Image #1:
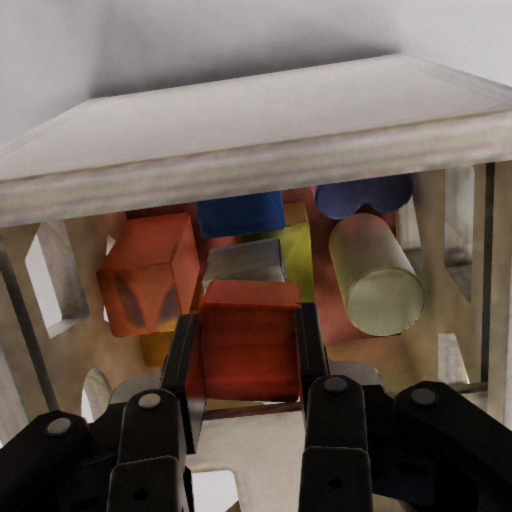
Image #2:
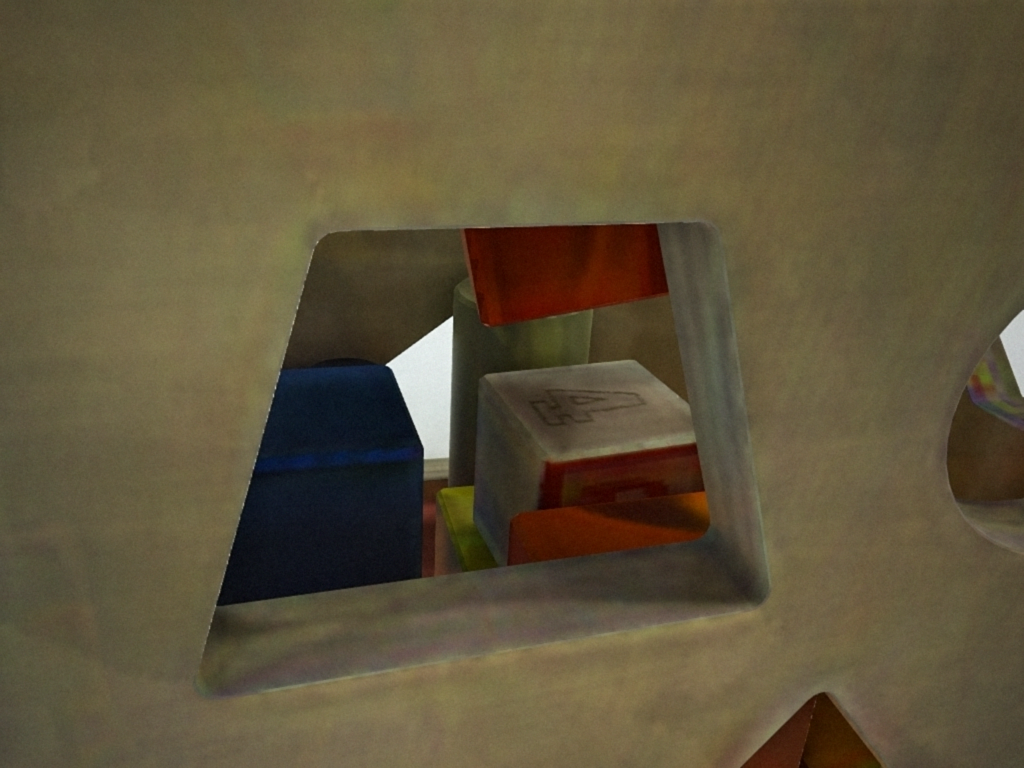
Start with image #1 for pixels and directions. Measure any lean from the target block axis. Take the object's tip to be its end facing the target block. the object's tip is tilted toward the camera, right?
no
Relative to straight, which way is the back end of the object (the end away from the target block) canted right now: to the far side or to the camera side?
Camera side
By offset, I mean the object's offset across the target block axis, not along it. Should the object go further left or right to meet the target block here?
left
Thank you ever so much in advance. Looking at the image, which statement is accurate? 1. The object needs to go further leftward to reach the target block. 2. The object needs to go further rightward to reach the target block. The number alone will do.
1
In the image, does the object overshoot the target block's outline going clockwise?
Yes.
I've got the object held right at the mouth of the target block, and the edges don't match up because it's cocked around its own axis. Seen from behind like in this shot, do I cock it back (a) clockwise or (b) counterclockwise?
b
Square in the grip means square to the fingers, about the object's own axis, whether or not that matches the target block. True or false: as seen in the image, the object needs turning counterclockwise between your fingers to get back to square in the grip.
True
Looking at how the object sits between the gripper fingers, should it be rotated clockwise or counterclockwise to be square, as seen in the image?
Counterclockwise
